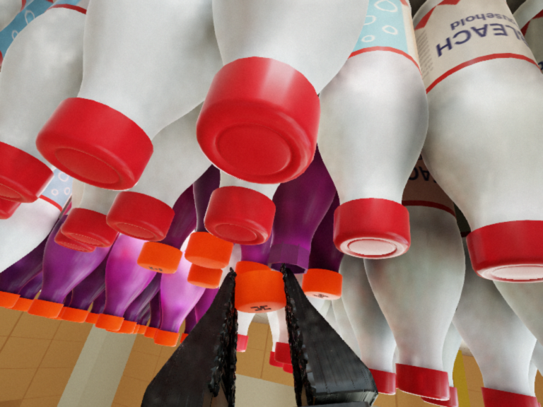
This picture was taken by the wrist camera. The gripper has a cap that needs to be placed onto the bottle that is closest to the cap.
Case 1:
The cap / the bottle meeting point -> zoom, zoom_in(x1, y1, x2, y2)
zoom_in(170, 200, 330, 360)
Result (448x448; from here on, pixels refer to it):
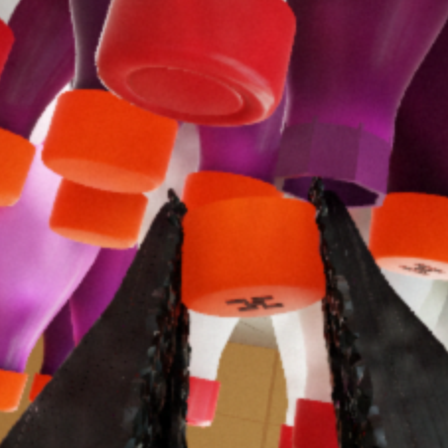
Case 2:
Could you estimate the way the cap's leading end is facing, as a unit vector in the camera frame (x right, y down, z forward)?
[-0.07, -0.83, 0.56]
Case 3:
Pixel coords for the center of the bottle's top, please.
(329, 192)
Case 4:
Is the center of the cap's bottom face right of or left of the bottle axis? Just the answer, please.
Left
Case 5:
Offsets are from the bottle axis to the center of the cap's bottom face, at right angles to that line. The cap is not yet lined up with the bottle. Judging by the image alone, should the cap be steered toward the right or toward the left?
Toward the right
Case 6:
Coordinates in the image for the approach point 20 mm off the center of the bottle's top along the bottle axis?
(316, 291)
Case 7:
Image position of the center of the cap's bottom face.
(251, 222)
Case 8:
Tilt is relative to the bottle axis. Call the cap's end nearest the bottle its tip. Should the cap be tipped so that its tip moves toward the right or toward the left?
Its tip should move toward the right.
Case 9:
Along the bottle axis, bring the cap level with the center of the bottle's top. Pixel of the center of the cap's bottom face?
(258, 181)
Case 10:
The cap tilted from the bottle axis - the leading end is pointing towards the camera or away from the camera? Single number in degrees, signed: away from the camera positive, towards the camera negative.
+6
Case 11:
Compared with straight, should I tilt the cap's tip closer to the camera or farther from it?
Closer to the camera.
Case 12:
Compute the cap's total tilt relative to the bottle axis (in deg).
14 deg
